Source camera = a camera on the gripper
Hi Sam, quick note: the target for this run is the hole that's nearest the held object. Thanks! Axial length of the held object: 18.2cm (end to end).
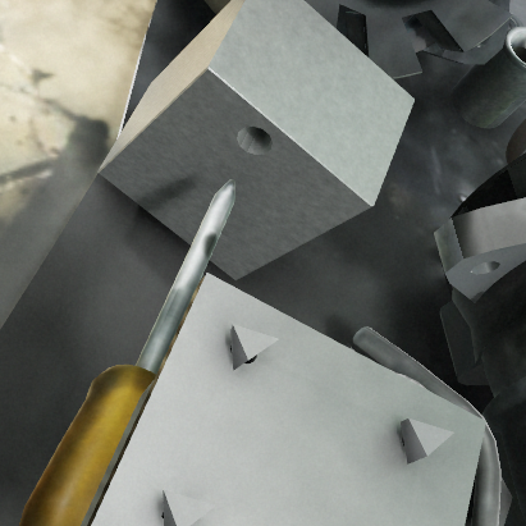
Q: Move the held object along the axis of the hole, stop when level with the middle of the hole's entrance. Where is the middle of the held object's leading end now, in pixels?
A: (250, 145)
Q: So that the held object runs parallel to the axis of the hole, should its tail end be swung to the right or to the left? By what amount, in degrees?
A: 1.5° left
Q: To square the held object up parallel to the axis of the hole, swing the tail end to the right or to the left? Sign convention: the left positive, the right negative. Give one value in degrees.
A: 1.5
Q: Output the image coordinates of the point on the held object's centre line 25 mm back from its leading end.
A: (209, 233)
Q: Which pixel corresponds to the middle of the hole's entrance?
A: (254, 140)
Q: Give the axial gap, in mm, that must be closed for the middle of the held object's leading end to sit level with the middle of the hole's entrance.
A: 16.8 mm
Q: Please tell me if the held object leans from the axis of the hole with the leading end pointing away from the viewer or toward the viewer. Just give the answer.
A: away
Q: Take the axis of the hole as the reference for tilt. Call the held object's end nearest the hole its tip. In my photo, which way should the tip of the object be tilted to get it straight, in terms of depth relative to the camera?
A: Toward the camera
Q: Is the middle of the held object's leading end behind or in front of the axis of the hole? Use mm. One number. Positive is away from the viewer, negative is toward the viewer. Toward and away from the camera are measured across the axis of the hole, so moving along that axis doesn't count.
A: 2.3
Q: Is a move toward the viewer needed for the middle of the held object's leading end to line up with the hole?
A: yes
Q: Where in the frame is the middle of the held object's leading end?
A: (232, 181)
